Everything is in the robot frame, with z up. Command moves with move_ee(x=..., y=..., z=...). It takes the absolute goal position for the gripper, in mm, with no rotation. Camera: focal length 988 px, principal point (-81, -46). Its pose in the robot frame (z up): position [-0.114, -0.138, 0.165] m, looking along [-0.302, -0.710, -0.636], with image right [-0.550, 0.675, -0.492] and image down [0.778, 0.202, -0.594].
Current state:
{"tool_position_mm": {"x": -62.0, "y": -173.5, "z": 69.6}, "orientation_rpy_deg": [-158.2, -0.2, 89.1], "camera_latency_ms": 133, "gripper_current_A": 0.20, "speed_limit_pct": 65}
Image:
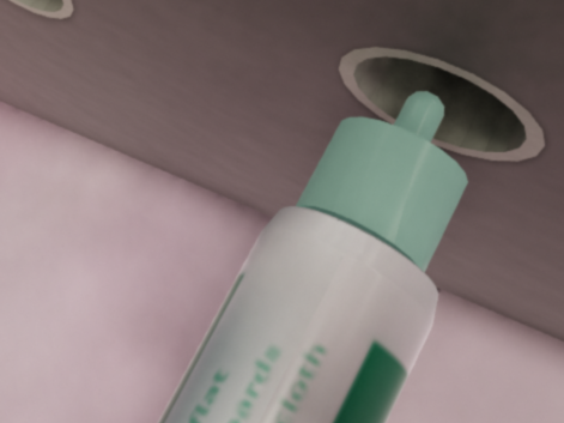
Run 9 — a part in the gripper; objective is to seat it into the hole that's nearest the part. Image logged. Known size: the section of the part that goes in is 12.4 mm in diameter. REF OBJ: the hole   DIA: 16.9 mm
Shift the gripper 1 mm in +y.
move_ee(x=-62.0, y=-172.5, z=69.6)
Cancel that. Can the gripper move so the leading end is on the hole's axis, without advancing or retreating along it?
move_ee(x=-62.0, y=-173.7, z=66.5)
